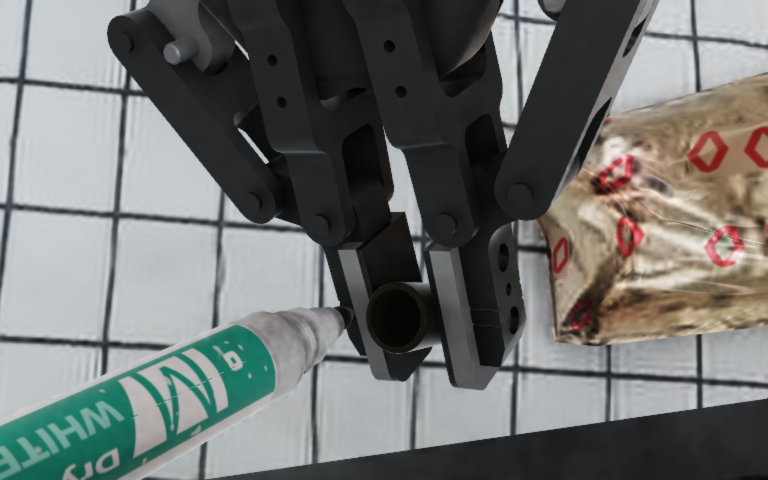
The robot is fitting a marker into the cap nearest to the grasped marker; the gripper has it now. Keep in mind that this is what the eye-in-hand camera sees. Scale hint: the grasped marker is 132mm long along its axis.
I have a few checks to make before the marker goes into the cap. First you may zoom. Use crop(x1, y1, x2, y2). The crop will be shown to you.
crop(250, 180, 450, 380)
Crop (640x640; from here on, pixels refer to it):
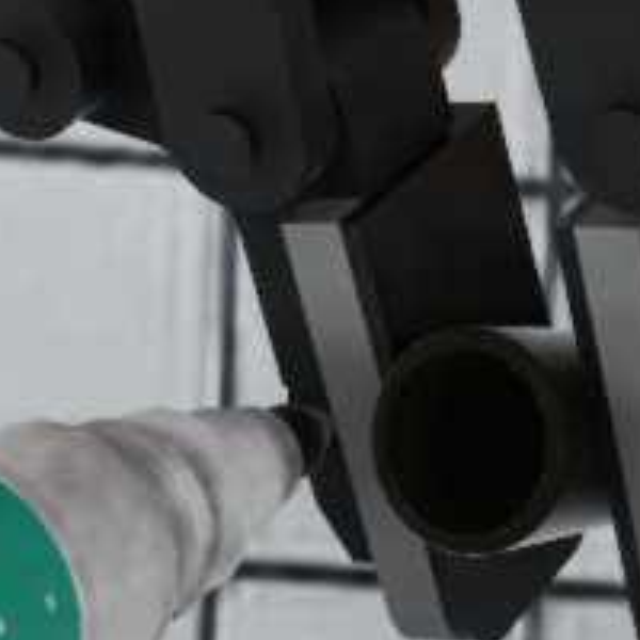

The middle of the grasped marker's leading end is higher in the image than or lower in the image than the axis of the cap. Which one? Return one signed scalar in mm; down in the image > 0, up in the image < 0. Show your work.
Leading end at (324, 423), cap at (464, 441)
Gap along the axis ≈ 19.4 mm
Pushed straight in, it lands at (476, 410)
Its miss has a component of 30.1 px up in the image
Scale that way ≈ 14.37 px/mm
Offset = 30.1 / 14.37 = 2.1 mm
Final answer: -2.1

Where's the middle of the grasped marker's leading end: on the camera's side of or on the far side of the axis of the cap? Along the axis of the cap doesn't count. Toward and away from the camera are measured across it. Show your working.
Leading end at (324, 423), cap at (464, 441)
Gap along the axis ≈ 19.4 mm
Pushed straight in, it lands at (476, 410)
Its miss has a component of 15.6 px towards the camera
Scale that way ≈ 12.35 px/mm
Offset = 15.6 / 12.35 = 1.3 mm
Final answer: camera's side

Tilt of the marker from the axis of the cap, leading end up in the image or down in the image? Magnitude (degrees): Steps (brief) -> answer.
Leading end at (324, 423)
30 mm back along its center line: (40, 565)
If it were straight, that would be at (27, 449)
The difference has a component of 117.0 px down in the image
At about 18.21 px/mm, that's 117.0 / 18.21 = 6.4 mm
Its back end leans asin(6.4 / 30) = 12° that way, so its leading end points up in the image
Final answer: up, 12°

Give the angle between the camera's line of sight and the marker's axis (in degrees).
36°

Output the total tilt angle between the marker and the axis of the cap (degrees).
12°
